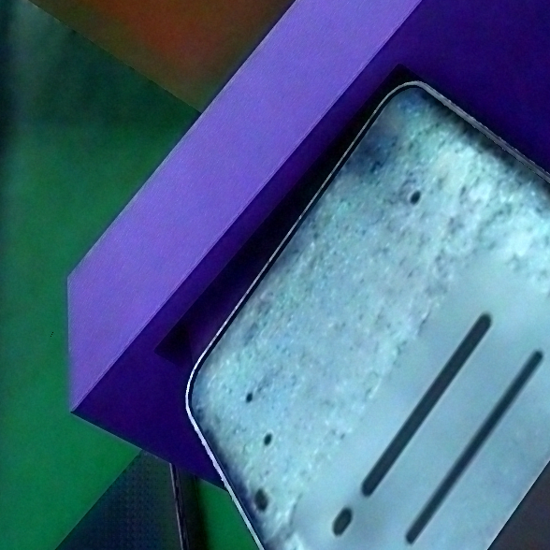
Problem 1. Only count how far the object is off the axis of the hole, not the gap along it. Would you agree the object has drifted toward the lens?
Yes
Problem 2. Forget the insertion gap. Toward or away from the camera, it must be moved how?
Away from the camera
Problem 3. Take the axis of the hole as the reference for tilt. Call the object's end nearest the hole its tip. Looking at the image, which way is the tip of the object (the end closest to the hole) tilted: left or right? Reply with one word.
left
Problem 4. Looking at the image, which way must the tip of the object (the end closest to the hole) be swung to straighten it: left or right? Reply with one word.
right
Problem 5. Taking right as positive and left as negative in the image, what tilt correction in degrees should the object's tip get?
14°
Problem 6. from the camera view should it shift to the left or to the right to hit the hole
to the left
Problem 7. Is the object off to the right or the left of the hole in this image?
The right
